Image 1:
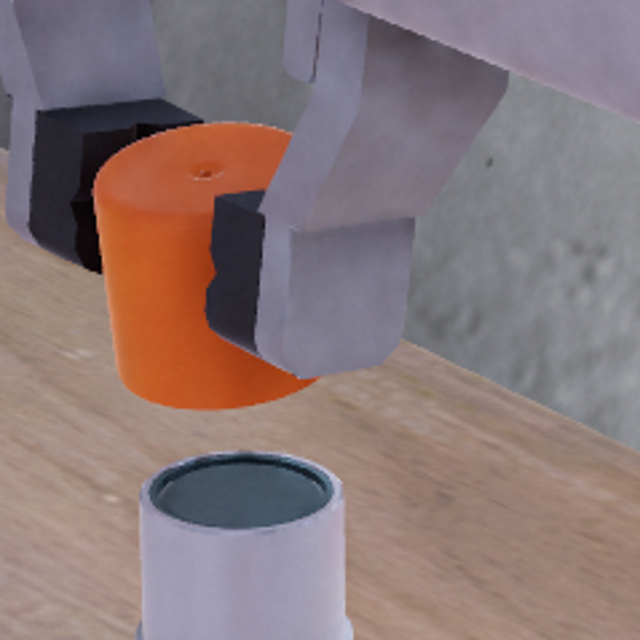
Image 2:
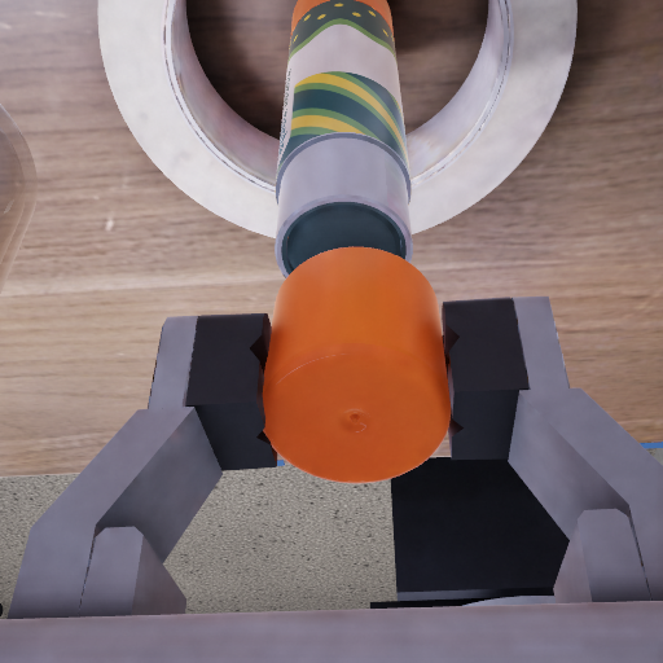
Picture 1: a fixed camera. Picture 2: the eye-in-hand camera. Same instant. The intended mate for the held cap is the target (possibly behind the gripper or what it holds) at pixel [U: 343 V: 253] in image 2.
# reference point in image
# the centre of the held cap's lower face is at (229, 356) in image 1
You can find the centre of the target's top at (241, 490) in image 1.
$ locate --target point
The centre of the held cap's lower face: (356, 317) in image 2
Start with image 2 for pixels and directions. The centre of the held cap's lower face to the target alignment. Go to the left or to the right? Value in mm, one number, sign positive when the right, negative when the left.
-1.9

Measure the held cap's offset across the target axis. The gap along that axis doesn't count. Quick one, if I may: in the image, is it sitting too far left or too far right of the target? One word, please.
right

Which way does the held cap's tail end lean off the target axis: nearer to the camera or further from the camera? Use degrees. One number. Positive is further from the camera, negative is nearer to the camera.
-7.3

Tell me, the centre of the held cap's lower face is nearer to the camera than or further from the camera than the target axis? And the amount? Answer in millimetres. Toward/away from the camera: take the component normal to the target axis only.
nearer, 0.1 mm

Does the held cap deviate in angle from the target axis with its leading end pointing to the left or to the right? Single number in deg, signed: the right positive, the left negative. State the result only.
1.3
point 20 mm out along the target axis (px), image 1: (238, 333)
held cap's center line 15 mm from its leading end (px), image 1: (214, 241)
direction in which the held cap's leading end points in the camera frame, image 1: [0.10, 0.85, 0.52]
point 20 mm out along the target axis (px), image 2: (344, 332)
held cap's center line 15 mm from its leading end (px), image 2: (355, 377)
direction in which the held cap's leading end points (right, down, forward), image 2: [0.03, -0.60, 0.80]
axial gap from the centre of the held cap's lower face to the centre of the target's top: 16.5 mm
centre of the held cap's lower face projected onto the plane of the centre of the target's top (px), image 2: (354, 253)
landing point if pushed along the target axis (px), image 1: (231, 485)

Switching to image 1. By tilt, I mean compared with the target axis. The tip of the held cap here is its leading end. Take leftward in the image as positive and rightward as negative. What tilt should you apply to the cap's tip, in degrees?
5.4°

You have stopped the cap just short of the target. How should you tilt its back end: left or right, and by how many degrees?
Right, 5.4°

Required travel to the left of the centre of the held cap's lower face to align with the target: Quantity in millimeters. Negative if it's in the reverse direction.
-1.1

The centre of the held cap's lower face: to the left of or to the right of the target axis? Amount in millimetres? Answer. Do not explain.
left, 1.1 mm
